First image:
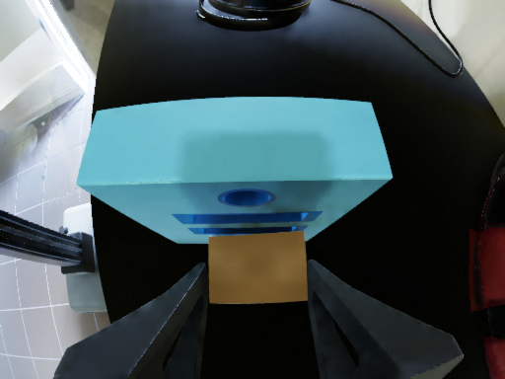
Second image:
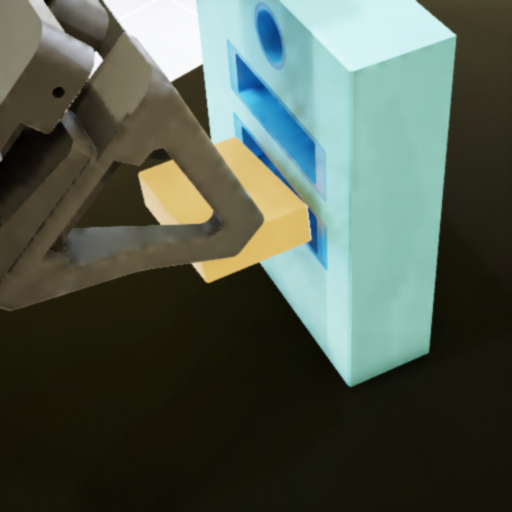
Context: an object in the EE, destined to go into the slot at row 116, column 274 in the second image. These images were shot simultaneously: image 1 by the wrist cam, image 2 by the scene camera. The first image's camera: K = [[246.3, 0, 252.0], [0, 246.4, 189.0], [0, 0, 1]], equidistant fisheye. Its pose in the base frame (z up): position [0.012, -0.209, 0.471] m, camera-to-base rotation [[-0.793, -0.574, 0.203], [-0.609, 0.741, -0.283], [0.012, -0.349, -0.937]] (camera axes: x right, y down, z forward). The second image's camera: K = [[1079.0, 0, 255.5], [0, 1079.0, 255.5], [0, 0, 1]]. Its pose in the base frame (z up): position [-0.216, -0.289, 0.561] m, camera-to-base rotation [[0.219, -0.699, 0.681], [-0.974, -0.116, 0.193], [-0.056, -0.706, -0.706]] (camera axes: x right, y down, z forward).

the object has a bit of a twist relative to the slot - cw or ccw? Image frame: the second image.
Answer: ccw
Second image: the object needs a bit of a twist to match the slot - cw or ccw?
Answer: cw
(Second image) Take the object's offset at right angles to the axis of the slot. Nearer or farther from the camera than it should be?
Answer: farther
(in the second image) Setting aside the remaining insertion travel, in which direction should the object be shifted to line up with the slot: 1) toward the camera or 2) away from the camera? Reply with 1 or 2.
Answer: 1
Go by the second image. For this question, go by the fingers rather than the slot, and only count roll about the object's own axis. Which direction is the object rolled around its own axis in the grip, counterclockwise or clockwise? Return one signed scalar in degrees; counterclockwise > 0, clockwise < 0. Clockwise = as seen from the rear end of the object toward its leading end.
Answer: 8
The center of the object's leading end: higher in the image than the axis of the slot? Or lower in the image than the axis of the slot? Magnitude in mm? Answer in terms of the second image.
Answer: 19.1 mm lower
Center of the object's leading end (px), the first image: (256, 235)
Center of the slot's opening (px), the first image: (247, 218)
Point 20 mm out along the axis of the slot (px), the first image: (248, 265)
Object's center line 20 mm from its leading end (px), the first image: (258, 274)
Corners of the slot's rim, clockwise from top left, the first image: (185, 215), (308, 212), (301, 221), (193, 223)
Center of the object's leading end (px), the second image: (272, 185)
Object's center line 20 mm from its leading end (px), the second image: (213, 209)
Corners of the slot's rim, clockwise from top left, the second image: (235, 52), (315, 143), (316, 186), (238, 93)
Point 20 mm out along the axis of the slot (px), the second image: (212, 138)
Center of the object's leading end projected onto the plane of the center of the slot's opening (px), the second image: (284, 181)
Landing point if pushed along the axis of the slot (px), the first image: (256, 228)
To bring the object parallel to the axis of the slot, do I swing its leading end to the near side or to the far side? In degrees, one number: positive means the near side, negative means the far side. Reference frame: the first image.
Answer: -1
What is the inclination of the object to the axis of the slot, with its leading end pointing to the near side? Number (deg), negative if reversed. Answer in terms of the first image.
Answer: 1
